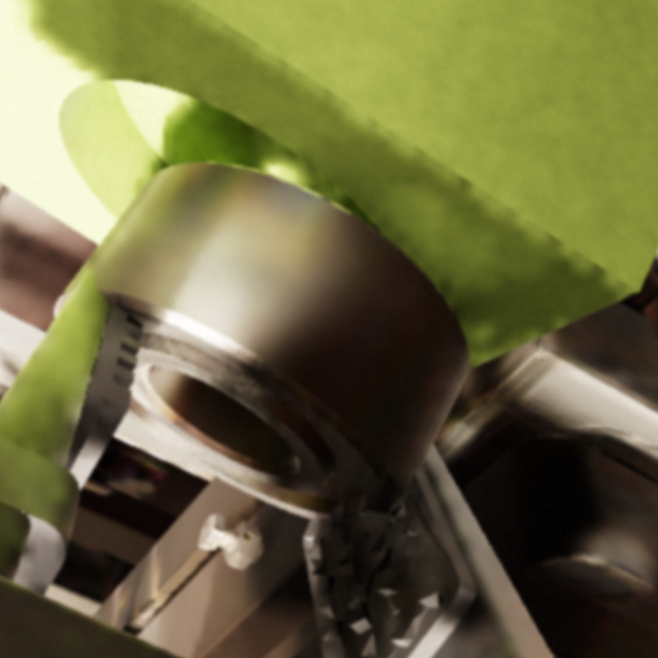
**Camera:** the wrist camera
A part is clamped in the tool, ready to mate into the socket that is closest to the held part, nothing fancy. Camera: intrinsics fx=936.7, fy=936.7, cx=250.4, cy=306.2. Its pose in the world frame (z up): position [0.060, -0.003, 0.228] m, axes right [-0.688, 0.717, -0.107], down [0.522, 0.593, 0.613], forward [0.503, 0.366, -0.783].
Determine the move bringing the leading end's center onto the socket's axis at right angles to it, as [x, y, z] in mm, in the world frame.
[4.4, -11.3, -3.2]

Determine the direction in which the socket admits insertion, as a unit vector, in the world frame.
[-0.59, 0.00, -0.81]

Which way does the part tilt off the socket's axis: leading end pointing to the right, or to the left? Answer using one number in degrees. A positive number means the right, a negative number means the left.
1

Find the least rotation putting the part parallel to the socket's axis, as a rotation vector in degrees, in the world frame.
[-2, 3, 1]

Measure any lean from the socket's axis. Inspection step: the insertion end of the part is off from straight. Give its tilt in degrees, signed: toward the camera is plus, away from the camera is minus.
-4°

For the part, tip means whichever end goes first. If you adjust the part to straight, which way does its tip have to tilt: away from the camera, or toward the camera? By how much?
Toward the camera, 4 degrees

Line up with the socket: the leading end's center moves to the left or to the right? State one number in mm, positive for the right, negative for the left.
-12.5

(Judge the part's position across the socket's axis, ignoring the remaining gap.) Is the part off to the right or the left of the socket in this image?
The right

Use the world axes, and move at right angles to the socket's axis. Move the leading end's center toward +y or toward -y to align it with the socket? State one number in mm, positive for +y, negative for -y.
-11.3

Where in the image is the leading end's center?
[298, 289]

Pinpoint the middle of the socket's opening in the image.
[229, 226]

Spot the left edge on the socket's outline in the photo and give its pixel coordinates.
[58, 120]

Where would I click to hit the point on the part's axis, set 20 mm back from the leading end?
[224, 410]

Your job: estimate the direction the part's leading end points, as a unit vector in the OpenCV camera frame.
[0.50, -0.77, 0.40]

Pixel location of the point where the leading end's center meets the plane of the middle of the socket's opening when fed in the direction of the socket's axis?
[308, 273]

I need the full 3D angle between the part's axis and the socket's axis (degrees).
4°
